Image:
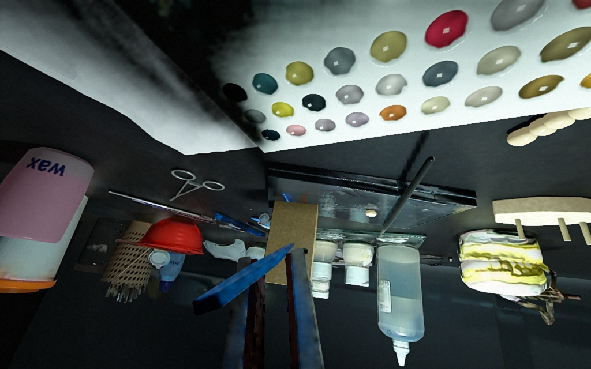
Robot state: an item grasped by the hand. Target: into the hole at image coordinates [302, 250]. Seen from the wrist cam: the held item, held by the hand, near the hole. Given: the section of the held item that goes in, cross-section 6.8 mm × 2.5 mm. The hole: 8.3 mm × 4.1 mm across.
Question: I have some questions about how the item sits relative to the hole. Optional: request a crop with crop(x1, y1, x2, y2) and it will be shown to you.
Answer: crop(230, 180, 330, 280)
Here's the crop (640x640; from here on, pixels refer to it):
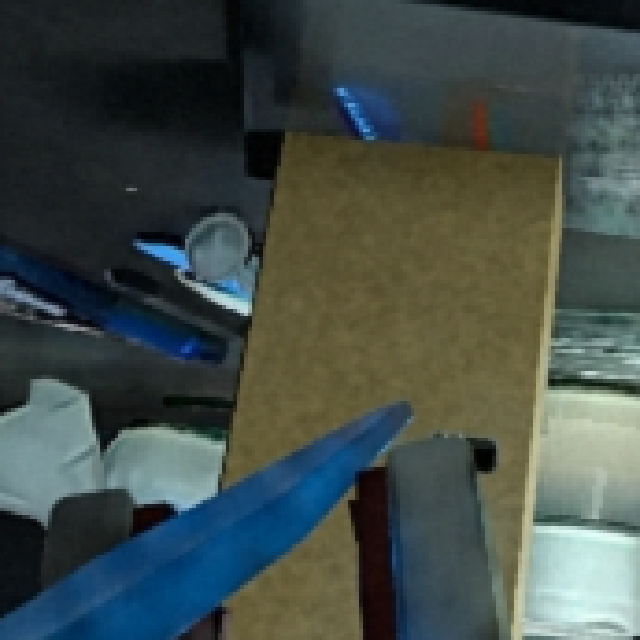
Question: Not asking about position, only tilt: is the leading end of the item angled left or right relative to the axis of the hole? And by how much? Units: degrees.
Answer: Left, 1°
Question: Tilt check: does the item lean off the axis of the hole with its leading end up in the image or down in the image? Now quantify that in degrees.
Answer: Up, 12°
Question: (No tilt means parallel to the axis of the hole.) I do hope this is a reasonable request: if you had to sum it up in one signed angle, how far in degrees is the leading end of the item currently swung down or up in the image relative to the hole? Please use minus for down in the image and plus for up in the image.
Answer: +12°
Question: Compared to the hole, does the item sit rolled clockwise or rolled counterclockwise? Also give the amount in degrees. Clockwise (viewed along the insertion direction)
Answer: Counterclockwise, 27°
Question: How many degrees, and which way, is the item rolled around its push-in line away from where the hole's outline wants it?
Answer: 27° counterclockwise.
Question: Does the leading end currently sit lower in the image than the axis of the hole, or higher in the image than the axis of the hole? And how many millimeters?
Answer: Higher, 2.9 mm
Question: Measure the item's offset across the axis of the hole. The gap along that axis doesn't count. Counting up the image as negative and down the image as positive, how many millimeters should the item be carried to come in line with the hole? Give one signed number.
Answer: +2.9 mm
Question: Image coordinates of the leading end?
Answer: [388, 416]
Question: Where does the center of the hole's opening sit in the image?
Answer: [462, 452]
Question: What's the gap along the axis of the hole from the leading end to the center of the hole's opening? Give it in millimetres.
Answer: Unclear from nearly end-on: about 7 to 27 mm. A look from the side would help.
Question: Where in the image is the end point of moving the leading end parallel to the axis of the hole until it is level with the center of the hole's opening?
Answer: [400, 430]
